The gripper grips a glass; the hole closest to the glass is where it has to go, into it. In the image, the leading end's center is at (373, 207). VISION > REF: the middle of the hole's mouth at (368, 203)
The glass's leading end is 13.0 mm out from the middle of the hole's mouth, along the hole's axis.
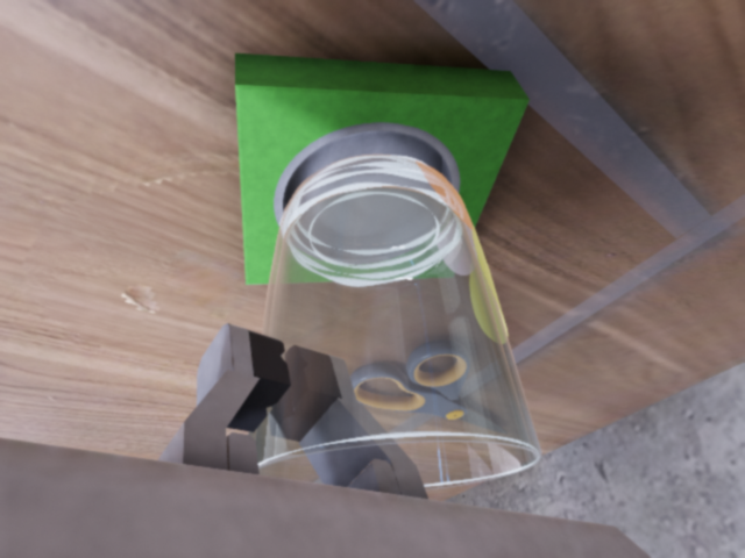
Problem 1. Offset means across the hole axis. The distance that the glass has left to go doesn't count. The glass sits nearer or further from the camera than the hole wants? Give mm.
Nearer, 10.1 mm.
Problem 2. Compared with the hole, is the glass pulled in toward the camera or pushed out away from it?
Pulled in
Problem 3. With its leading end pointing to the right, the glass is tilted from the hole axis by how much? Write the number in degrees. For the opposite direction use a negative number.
+8
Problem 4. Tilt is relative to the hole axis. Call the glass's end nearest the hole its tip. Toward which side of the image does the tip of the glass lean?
Right
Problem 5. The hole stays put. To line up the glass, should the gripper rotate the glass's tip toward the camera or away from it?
Rotate the tip 8° away from the camera.
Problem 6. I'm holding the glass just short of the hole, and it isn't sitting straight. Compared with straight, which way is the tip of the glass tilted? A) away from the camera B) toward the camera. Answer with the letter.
B
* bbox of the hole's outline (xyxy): [282, 130, 452, 259]
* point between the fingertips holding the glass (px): (271, 354)
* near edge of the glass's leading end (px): (357, 151)
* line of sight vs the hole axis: 44°
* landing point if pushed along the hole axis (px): (366, 183)
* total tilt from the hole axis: 11°
